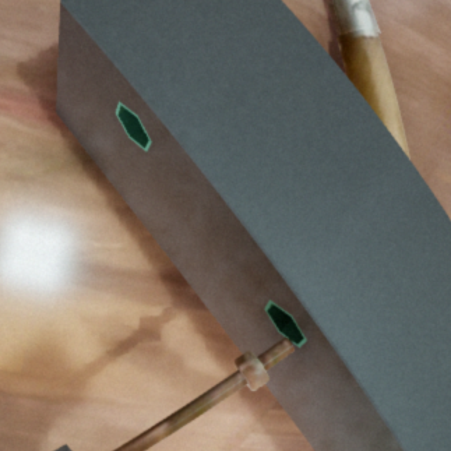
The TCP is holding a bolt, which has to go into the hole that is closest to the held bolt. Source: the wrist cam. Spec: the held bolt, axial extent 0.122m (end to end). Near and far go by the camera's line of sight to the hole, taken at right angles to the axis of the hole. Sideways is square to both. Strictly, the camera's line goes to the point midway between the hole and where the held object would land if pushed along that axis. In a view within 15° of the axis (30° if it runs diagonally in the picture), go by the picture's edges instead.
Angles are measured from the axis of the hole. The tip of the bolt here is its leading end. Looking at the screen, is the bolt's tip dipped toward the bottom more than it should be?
Yes
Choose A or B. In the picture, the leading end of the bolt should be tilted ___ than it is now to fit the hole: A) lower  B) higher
B
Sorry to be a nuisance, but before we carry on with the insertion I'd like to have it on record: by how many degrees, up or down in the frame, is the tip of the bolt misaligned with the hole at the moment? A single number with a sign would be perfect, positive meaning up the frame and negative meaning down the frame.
-6°
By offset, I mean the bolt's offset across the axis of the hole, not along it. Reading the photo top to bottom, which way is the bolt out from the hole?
Toward the bottom
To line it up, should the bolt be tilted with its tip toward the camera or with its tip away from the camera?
Tilt it 6° with its tip away from the camera.
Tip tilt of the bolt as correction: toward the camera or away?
As correction, the tip should be tilted 6° away from the camera.
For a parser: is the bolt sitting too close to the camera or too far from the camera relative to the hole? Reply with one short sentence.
It is too far from the camera.
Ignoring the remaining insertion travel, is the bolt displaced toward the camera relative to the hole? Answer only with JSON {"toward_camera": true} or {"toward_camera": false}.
{"toward_camera": false}
